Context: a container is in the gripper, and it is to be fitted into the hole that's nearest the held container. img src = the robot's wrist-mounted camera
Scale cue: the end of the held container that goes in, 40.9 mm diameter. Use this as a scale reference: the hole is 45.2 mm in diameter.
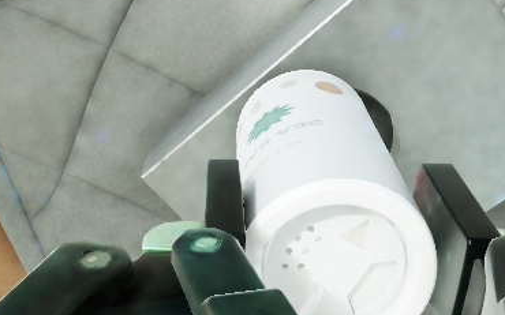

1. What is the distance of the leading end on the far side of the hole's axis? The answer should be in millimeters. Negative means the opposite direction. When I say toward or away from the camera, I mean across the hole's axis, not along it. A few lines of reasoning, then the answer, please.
Leading end at (302, 134), hole at (328, 154)
Gap along the axis ≈ 3.5 mm
Pushed straight in, it lands at (301, 130)
Its miss has a component of 28.8 px toward the camera
Scale that way ≈ 2.94 px/mm
Offset = 28.8 / 2.94 = 9.8 mm
So: -9.8
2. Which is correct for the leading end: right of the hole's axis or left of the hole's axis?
left
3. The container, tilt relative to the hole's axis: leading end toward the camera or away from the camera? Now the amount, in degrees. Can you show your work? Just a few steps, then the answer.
If it were straight, the container would be seen about 21° from end-on
It's seen about 20° from end-on
Its tail end leans 21 - 20 = 1° toward the camera, so its leading end points away from the camera
So: away, 1°
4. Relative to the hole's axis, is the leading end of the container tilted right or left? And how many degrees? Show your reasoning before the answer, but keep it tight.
Leading end at (302, 134)
50 mm back along its center line: (317, 200)
If it were straight, that would be at (314, 203)
The difference has a component of 3.8 px right
At about 4.01 px/mm, that's 3.8 / 4.01 = 0.9 mm
Its tail end leans asin(0.9 / 50) = 1° that way, so its leading end points left
So: left, 1°
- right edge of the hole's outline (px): (399, 138)
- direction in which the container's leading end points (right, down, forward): [0.07, -0.47, 0.88]
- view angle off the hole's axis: 23°
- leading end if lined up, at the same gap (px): (329, 158)
